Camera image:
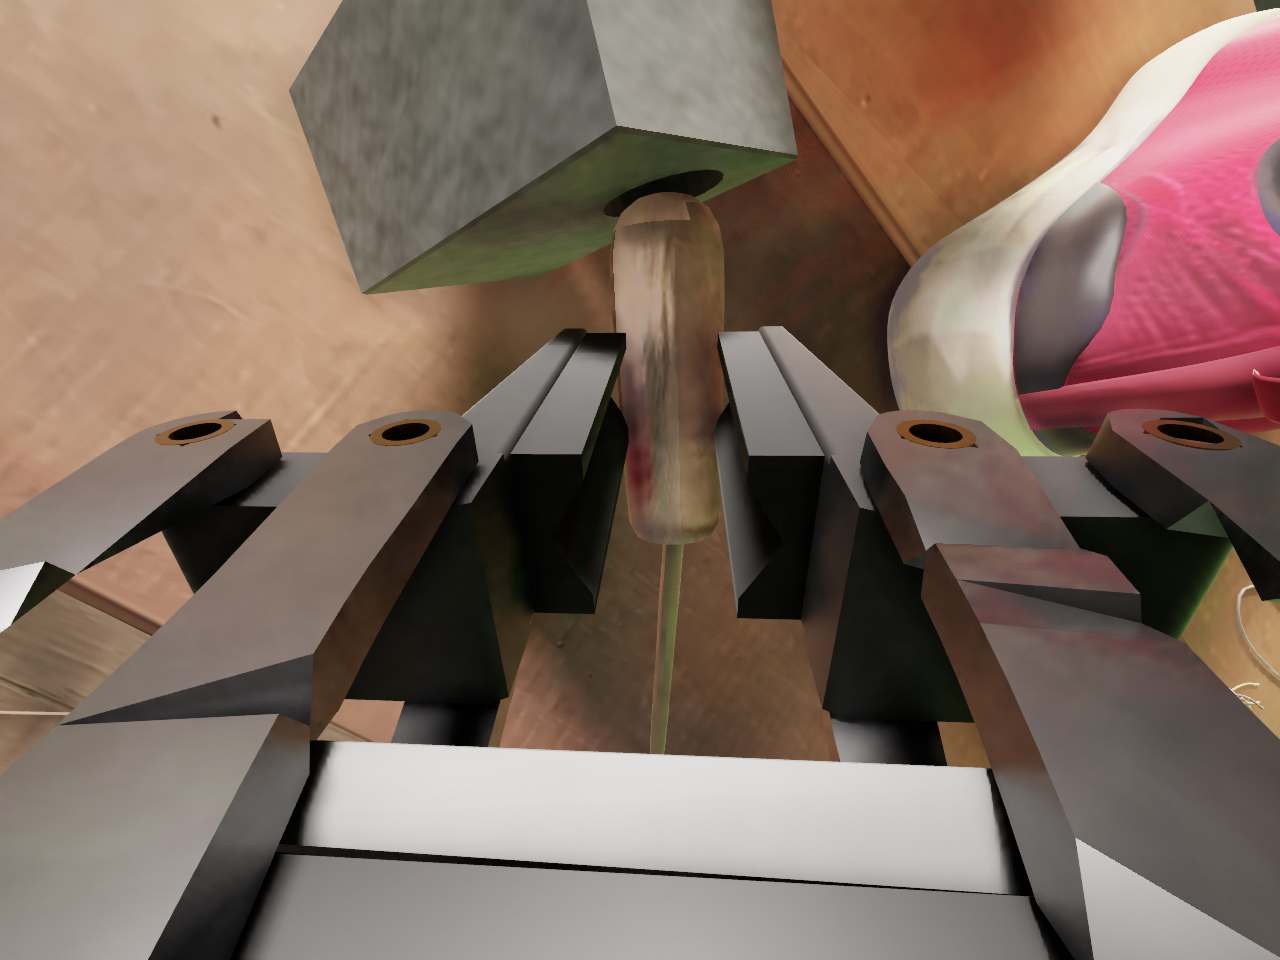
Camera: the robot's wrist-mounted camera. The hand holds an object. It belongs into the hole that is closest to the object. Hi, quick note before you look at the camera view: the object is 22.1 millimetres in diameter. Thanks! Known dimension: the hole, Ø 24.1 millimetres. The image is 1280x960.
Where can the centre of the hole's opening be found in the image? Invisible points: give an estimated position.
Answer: (662, 195)
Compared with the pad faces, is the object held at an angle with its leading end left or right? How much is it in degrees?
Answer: 2° left
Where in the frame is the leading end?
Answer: (664, 196)
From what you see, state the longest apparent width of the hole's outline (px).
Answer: 126
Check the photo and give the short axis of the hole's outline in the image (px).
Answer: 30
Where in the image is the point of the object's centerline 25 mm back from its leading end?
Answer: (668, 332)
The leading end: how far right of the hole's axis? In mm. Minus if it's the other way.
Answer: 0.3
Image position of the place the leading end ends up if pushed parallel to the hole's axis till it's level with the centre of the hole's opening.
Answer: (663, 190)
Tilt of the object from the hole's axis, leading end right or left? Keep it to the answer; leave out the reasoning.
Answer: right
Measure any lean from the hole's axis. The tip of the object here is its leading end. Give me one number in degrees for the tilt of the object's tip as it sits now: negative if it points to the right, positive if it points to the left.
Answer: -12°
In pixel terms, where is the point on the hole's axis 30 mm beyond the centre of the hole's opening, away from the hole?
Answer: (697, 347)
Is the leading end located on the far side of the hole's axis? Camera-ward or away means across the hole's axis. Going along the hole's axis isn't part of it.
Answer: no
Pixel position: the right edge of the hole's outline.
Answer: (724, 176)
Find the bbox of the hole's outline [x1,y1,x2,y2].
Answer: [603, 169, 723, 216]
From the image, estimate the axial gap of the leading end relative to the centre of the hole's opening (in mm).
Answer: 1.0
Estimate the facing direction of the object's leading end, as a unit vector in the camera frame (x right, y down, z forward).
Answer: [-0.04, -0.97, -0.25]
